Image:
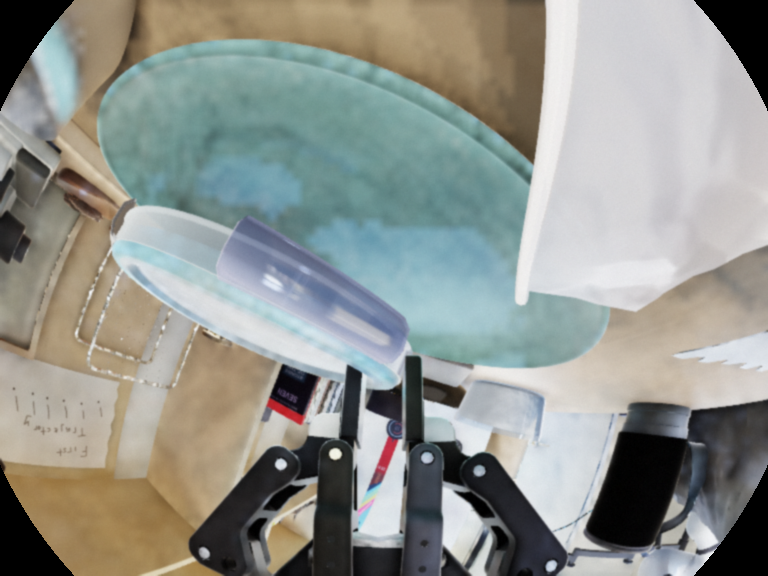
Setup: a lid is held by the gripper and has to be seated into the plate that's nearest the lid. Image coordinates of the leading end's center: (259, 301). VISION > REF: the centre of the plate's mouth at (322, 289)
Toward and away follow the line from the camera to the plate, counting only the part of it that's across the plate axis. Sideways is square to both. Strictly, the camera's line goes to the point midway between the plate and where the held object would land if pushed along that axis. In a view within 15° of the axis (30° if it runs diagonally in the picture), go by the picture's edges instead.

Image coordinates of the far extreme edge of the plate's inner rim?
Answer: (300, 309)

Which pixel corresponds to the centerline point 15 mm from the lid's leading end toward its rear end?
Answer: (248, 326)

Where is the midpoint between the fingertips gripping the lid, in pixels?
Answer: (384, 364)

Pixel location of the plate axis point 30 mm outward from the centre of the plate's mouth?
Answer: (300, 340)

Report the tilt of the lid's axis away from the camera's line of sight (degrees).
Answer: 77

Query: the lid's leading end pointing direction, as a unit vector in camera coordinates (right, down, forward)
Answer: [0.28, -0.86, 0.42]

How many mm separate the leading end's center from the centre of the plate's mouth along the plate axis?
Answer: 19.8 mm

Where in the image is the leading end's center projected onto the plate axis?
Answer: (307, 322)

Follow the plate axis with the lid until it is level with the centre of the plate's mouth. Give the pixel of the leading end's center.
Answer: (274, 268)

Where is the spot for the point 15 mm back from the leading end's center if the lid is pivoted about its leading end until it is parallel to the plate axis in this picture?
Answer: (248, 326)

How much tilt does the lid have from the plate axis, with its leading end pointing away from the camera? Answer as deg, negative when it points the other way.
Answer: 8

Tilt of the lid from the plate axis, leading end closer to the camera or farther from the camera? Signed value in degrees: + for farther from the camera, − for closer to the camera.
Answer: 8

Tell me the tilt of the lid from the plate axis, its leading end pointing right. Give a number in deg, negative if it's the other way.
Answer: -1
